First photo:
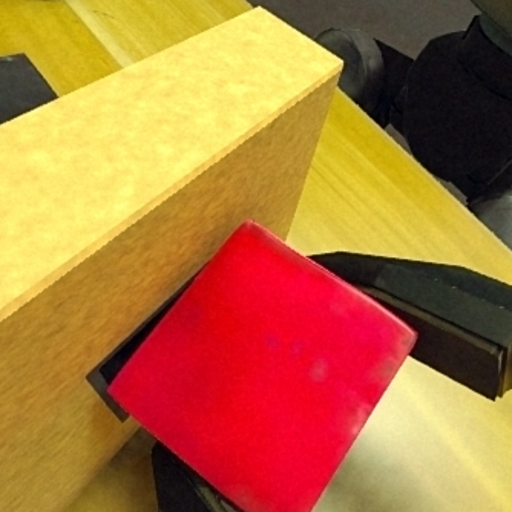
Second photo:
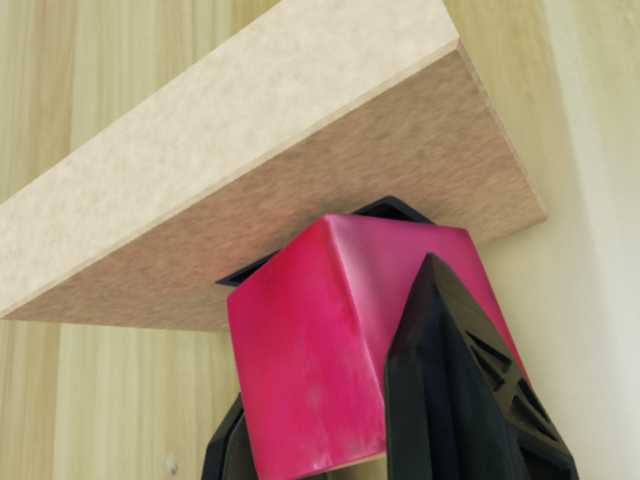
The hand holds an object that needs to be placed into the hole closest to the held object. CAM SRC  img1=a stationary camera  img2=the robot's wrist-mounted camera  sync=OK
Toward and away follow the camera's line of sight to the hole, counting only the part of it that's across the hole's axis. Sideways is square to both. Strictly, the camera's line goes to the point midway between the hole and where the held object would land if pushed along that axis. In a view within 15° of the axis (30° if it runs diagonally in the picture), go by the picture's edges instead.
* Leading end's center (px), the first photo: (211, 308)
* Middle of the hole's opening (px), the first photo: (186, 324)
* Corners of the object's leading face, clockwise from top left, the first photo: (247, 212), (276, 259), (183, 381), (100, 392)
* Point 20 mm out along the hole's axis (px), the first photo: (252, 376)
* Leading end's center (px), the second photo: (345, 262)
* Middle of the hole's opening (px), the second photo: (345, 258)
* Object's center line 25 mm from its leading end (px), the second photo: (378, 375)
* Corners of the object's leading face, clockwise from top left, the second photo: (222, 297), (327, 207), (469, 227), (356, 298)
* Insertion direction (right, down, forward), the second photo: [-0.28, -0.89, 0.36]
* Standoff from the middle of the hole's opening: 4 mm
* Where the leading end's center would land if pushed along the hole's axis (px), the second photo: (339, 246)
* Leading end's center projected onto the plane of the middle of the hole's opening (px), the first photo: (197, 298)

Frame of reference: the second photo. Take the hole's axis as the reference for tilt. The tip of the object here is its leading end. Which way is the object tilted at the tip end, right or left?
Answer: Right

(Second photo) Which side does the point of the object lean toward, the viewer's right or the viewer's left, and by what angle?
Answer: The viewer's right, 2°

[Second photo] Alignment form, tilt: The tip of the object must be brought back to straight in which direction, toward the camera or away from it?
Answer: The tip must be brought back 3° toward the camera.

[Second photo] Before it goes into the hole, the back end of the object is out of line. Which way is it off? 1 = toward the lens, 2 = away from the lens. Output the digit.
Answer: 1

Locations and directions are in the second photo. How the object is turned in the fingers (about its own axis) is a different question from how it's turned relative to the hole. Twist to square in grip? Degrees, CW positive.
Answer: +7°

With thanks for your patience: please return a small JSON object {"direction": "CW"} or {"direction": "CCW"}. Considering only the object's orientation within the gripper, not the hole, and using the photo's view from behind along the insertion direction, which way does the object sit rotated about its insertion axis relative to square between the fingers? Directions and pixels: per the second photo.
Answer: {"direction": "CCW"}

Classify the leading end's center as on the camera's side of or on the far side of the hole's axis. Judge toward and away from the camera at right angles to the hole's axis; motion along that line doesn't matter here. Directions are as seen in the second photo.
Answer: Camera's side

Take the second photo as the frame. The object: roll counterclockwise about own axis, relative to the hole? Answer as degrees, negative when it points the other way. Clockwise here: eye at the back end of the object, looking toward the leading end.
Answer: +22

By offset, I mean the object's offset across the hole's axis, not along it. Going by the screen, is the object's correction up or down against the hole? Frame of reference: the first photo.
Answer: The correction is down on the screen.

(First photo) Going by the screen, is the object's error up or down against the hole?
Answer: The error is up on the screen.
